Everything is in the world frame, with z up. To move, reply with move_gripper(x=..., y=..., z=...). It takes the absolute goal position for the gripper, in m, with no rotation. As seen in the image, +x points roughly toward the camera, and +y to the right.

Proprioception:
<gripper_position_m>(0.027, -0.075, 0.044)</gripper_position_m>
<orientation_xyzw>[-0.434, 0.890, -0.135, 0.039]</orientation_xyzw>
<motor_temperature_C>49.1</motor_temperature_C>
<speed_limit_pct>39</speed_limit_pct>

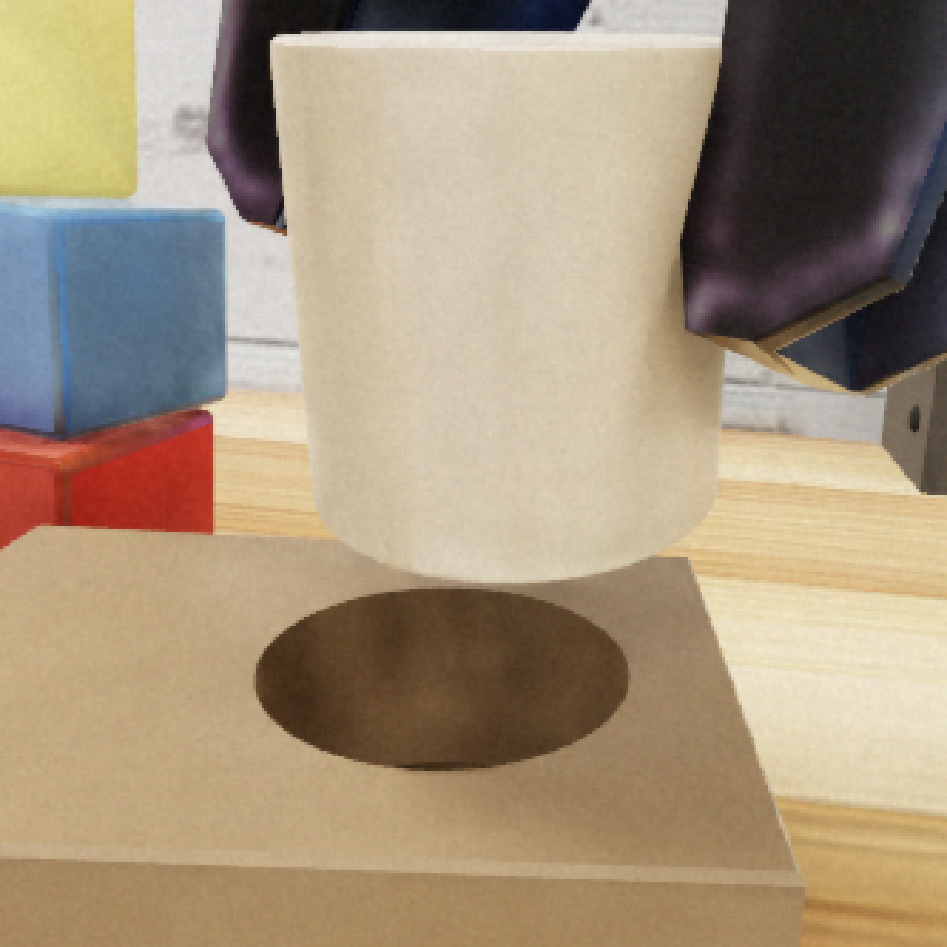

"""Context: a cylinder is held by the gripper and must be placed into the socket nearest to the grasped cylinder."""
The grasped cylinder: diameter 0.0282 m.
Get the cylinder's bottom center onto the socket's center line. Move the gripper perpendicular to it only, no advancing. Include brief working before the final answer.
Now at (0.027, -0.075, 0.044)
Move by (-0.005, -0.005, 0.000)
x: 0.027 - 0.005 = 0.022
y: -0.075 - 0.005 = -0.080
z: 0.044 + 0.000 = 0.044
Answer: move_gripper(x=0.022, y=-0.080, z=0.044)
